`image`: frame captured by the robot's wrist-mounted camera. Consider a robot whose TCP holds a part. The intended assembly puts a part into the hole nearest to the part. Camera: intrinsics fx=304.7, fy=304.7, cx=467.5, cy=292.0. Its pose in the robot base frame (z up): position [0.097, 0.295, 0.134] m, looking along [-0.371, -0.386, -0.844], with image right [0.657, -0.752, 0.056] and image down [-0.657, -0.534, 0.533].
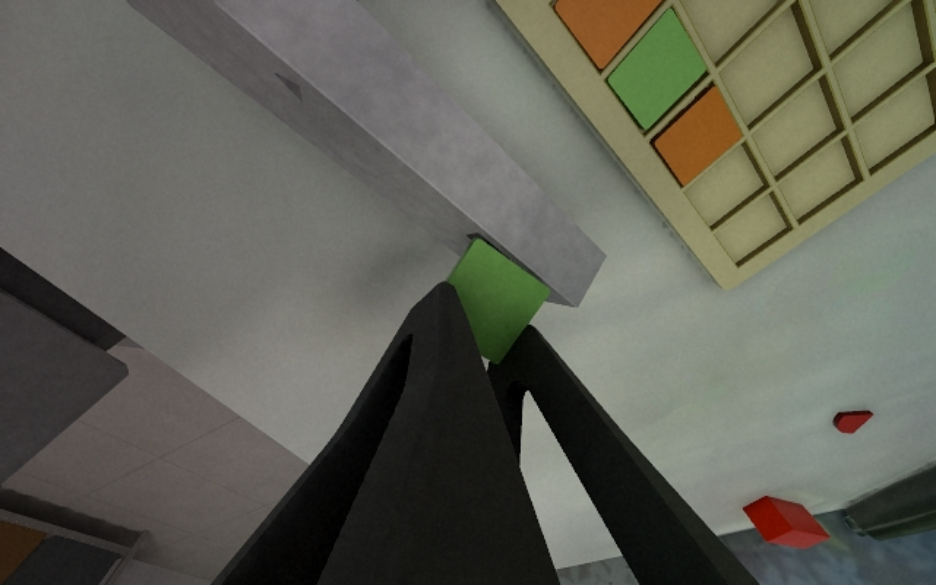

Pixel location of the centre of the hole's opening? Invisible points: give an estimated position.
[509, 264]
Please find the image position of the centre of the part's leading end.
[514, 263]
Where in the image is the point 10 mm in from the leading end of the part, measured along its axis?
[492, 295]
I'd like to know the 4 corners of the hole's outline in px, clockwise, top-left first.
[465, 234], [478, 232], [551, 293], [534, 290]
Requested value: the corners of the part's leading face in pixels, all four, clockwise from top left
[474, 235], [477, 236], [552, 290], [546, 287]
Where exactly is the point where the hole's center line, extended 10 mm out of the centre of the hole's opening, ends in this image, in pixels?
[491, 293]
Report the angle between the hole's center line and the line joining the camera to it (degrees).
73
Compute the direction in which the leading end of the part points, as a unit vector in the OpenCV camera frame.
[0.56, -0.82, -0.08]
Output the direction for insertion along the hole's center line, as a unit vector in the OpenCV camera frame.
[0.52, -0.84, 0.14]
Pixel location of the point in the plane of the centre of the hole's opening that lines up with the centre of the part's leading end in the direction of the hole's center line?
[517, 257]
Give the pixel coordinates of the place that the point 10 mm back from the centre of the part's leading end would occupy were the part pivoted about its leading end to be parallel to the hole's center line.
[494, 296]
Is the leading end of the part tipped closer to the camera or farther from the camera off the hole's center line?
closer
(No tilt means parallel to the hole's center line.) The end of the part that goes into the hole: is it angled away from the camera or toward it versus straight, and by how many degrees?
Toward the camera, 13°
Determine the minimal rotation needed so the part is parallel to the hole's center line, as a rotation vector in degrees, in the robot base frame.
[-2, 13, -2]
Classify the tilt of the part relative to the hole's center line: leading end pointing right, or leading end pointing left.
right
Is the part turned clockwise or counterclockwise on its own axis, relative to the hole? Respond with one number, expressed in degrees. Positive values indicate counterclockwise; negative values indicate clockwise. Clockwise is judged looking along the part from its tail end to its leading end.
7
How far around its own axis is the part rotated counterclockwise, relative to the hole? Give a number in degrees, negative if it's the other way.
7
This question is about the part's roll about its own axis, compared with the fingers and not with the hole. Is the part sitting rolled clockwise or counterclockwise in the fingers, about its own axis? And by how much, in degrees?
9 degrees counterclockwise
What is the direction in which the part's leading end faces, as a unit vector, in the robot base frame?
[0.94, 0.05, -0.34]
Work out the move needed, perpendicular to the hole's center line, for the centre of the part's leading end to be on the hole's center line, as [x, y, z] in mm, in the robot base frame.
[-4.8, -3.5, -7.5]
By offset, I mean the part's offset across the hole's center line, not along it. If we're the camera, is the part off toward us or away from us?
toward us
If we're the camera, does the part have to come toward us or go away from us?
away from us
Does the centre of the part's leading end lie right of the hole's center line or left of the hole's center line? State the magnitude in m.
0.001 m right
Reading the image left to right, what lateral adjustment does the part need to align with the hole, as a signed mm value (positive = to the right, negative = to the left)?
-1 mm
